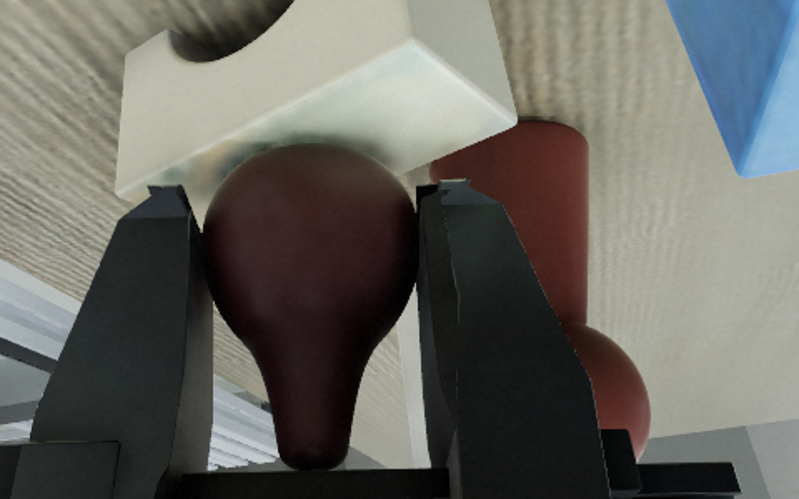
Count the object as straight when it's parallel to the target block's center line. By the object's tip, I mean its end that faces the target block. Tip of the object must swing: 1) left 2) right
1
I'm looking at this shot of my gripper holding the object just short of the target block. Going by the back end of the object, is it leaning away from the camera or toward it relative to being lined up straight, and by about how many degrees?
Toward the camera, 7°
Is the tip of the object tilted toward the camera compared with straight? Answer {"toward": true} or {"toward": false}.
{"toward": false}
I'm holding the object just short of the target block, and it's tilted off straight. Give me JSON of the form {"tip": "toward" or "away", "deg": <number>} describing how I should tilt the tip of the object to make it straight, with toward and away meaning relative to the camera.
{"tip": "toward", "deg": 7}
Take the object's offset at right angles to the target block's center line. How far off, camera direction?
3 mm too far from the camera.
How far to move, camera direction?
3 mm toward the camera.
